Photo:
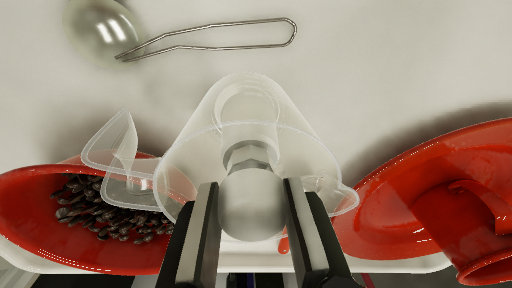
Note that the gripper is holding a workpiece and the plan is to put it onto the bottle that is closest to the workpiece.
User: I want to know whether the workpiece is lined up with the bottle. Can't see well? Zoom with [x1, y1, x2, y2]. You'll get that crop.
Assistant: [180, 120, 310, 250]
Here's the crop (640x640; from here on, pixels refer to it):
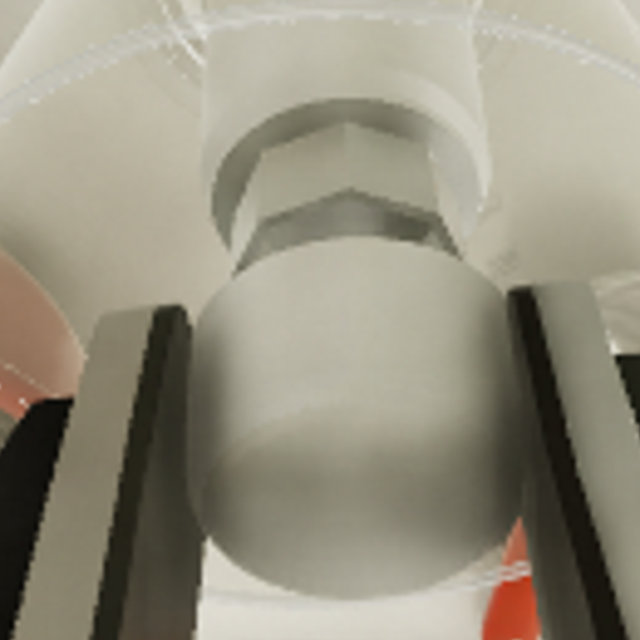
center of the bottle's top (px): [350, 280]
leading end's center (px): [357, 368]
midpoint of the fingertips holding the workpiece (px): [355, 349]
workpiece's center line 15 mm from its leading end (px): [362, 509]
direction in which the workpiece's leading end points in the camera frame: [-0.04, -0.54, 0.84]
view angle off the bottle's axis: 47°
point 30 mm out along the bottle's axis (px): [364, 545]
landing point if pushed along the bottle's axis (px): [351, 260]
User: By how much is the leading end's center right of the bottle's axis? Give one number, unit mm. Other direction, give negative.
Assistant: 0.2
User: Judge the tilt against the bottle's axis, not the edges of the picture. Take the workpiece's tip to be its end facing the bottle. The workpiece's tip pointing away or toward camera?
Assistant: away
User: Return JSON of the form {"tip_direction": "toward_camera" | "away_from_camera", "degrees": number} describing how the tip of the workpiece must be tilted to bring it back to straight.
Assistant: {"tip_direction": "toward_camera", "degrees": 4}
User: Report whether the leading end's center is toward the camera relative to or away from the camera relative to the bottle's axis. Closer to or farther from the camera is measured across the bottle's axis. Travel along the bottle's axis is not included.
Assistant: toward
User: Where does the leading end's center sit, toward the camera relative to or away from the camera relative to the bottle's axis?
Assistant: toward
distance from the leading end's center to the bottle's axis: 3.0 mm
